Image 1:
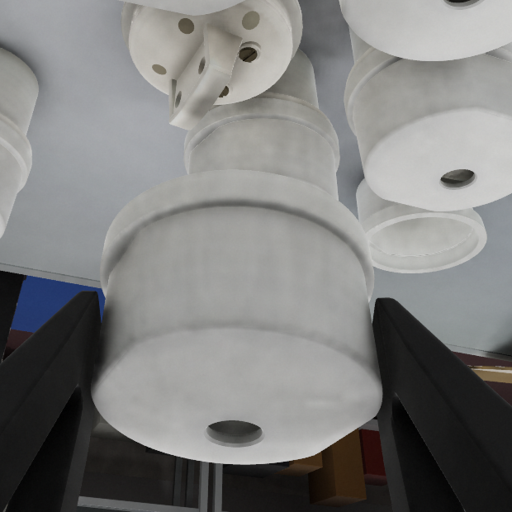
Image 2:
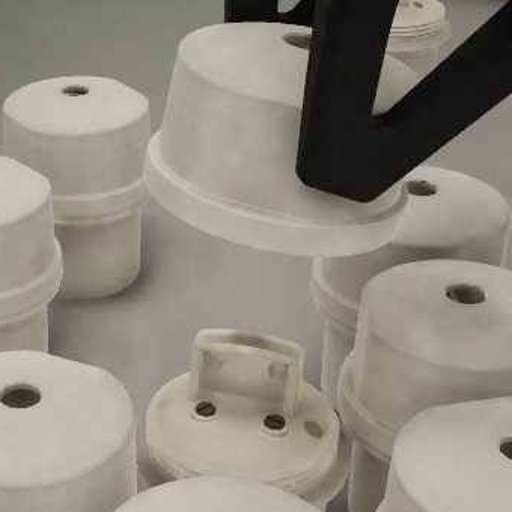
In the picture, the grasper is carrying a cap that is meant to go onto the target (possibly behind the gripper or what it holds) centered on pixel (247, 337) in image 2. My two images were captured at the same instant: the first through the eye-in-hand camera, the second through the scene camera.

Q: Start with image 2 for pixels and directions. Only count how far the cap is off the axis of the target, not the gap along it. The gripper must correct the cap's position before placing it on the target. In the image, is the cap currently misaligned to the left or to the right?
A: To the right

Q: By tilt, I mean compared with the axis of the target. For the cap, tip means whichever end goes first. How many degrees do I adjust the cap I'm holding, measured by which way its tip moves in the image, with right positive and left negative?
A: 9°

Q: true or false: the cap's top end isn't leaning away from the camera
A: false

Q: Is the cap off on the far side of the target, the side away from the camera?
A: No
